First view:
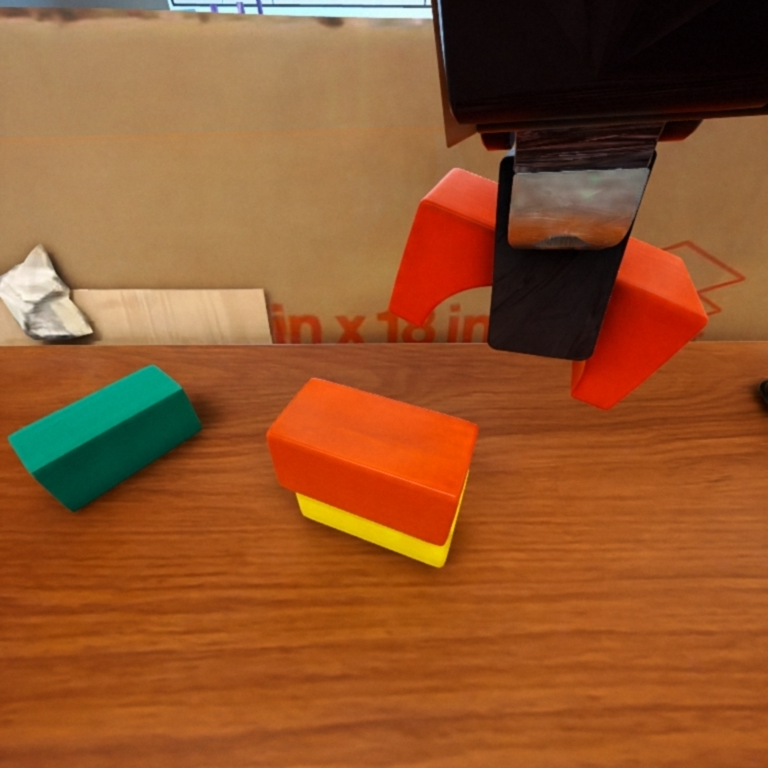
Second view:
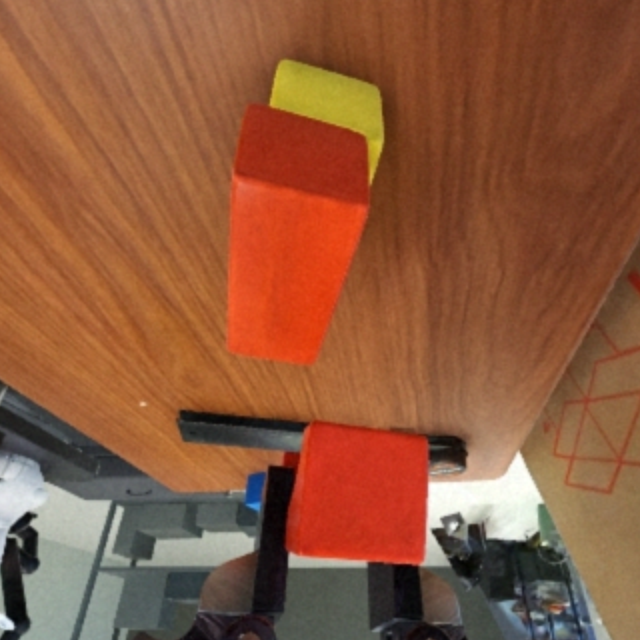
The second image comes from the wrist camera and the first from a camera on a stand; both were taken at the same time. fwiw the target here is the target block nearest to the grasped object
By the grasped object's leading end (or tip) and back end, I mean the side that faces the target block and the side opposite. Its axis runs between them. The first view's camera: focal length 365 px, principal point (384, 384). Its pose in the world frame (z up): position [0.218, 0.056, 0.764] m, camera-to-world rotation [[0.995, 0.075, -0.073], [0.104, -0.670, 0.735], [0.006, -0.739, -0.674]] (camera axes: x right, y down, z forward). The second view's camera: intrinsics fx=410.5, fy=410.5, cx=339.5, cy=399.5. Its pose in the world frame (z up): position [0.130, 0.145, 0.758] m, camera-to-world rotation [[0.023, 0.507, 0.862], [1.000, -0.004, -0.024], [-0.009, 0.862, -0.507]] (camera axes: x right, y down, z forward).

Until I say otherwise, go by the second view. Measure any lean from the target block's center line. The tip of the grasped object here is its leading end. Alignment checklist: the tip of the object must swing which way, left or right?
left
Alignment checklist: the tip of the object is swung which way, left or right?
right
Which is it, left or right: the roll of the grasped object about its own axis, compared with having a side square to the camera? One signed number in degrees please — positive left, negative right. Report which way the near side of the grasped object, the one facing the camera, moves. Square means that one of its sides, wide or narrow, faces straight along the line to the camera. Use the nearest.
-13
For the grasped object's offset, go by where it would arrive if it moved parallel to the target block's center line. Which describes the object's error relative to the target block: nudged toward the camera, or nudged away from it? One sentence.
It's nudged away from the camera.
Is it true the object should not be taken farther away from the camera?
Yes
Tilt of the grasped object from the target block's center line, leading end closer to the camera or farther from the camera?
closer
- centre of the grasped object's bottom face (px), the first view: (501, 331)
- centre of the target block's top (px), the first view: (374, 427)
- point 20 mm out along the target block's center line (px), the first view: (373, 378)
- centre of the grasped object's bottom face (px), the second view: (341, 446)
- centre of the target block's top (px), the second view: (284, 296)
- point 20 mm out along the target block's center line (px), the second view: (277, 358)
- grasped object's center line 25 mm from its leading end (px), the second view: (334, 534)
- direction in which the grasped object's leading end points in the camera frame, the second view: [0.08, -0.95, 0.29]
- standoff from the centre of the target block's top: 27.7 mm
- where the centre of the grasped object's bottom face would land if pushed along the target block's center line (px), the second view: (342, 370)
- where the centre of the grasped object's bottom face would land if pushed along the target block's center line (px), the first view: (482, 402)
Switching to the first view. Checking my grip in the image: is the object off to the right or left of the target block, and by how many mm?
Right, 32.4 mm
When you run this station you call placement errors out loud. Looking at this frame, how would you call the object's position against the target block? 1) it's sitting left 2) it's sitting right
2
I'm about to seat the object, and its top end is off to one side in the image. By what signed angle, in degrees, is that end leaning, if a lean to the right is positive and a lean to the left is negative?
14°
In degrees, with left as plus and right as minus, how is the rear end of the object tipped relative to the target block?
-14°
